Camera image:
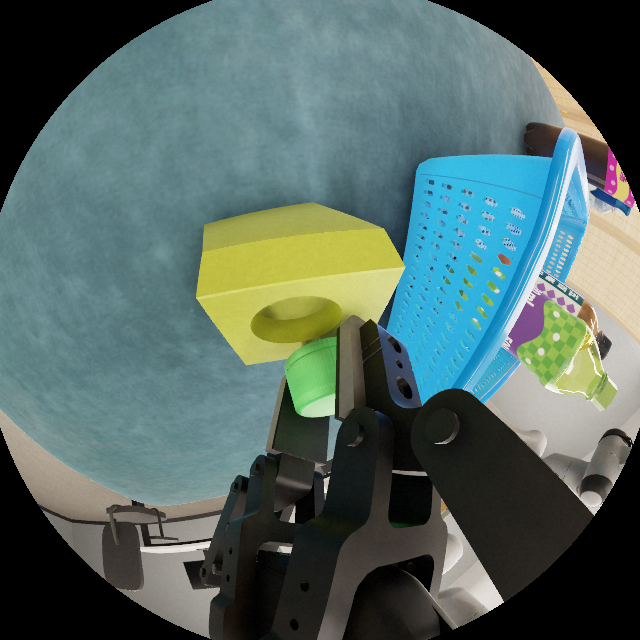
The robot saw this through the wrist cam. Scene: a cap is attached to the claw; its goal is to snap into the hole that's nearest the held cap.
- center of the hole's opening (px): (297, 323)
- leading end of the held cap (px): (324, 359)
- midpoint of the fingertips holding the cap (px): (333, 371)
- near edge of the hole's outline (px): (289, 297)
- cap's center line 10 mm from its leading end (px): (331, 383)
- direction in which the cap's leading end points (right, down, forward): [-0.25, -0.76, 0.59]
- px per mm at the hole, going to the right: 2.9
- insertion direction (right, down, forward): [-0.20, -0.86, 0.47]
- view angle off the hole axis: 61.9 degrees
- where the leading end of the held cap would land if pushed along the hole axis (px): (318, 335)

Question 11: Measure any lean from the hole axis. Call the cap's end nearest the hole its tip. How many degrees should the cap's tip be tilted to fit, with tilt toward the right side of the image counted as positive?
3.4°

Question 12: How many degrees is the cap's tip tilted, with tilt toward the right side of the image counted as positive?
-3.4°

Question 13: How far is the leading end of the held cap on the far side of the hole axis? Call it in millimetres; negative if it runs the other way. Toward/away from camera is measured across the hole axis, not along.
13.7

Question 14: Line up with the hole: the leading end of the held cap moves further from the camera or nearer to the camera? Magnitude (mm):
13.7 mm nearer

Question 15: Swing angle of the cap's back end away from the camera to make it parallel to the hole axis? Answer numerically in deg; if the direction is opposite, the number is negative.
9.0

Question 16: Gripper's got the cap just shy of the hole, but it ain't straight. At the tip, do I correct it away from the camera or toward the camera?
Toward
